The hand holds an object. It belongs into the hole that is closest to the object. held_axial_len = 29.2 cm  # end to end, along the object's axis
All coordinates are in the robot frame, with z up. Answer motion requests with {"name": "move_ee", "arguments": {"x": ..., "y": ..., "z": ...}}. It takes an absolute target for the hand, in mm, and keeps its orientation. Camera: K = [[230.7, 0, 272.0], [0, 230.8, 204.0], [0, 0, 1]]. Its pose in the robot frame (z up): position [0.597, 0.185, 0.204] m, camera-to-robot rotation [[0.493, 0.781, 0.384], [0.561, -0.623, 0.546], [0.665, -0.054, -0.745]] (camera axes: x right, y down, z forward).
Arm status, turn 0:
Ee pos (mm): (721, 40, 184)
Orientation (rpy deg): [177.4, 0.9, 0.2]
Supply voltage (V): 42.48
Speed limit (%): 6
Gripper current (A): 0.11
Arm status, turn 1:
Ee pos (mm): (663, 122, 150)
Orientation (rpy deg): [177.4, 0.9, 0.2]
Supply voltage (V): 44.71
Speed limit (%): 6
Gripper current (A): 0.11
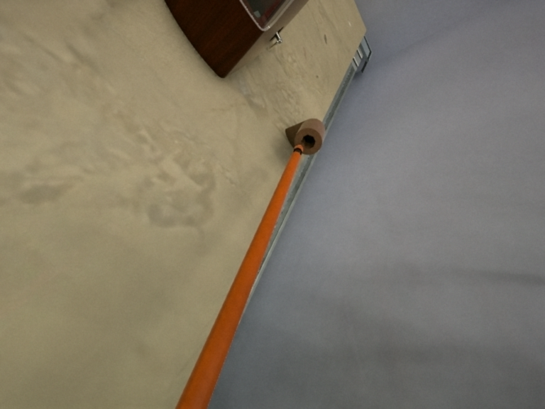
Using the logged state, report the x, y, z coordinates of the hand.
(663, 122, 150)
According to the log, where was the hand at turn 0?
(721, 40, 184)
